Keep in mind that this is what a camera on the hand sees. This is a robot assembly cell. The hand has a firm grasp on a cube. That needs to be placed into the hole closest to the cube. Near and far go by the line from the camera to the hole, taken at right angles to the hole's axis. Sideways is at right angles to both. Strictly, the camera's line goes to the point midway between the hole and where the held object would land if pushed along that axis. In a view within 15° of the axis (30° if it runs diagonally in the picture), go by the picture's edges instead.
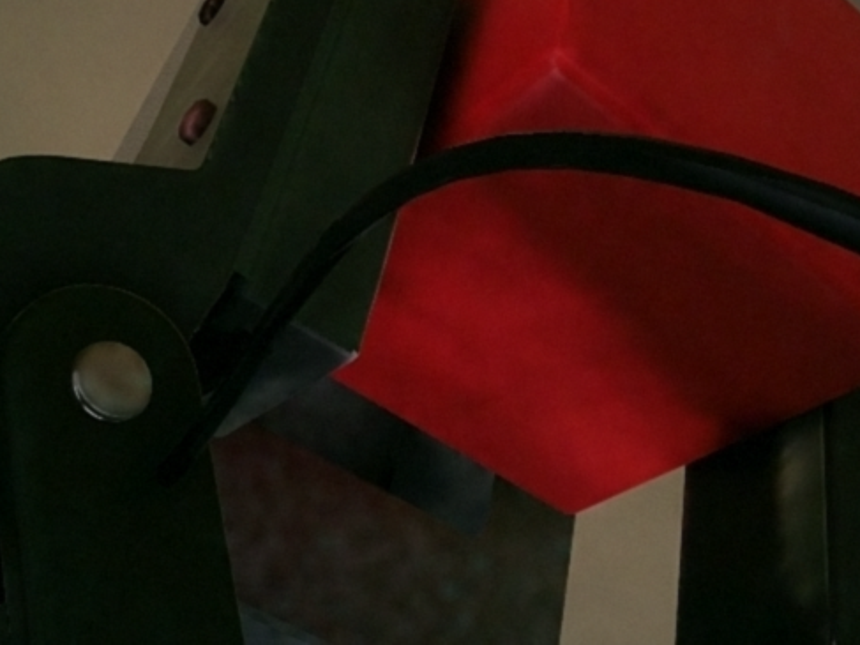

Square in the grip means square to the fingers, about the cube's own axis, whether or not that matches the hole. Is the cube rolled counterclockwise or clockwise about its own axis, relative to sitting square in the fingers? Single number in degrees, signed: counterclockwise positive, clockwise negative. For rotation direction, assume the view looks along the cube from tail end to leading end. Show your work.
Across its leading end, its midline runs from (276, 158) to (581, 357)
Square in the fingers, that would run from (277, 157) to (581, 358)
So it's rolled about 0°
Answer: 0
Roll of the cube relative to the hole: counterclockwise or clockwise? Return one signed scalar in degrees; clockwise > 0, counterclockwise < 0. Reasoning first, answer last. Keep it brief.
Across its leading end, its midline runs from (276, 158) to (581, 357)
Matched to the hole, that would run from (278, 154) to (580, 361)
So it's rolled about 2° counterclockwise
Answer: -2
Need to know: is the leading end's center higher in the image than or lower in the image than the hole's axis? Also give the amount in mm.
Lower, 3.1 mm
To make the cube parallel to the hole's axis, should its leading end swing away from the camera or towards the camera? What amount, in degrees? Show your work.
Leading end at (438, 264)
50 mm back along its center line: (758, 33)
If it were straight, that would be at (734, 28)
The difference has a component of 16.8 px away from the camera
At about 4.67 px/mm, that's 16.8 / 4.67 = 3.6 mm
Its tail end leans asin(3.6 / 50) = 4° that way, so its leading end points towards the camera
Answer: Away, 4°
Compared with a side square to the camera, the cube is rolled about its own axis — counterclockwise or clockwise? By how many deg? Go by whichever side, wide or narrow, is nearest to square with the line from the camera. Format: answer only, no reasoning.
Counterclockwise, 31°
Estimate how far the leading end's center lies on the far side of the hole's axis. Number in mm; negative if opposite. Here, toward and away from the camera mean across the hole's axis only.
-3.4
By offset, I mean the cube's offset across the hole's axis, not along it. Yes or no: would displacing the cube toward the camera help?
No
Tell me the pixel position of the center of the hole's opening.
(365, 293)
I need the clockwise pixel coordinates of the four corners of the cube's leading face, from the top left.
(321, 31), (590, 224), (569, 523), (219, 322)
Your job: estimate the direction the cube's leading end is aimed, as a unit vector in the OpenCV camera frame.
[-0.62, 0.47, 0.62]
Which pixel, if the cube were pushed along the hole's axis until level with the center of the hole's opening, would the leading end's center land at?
(365, 323)
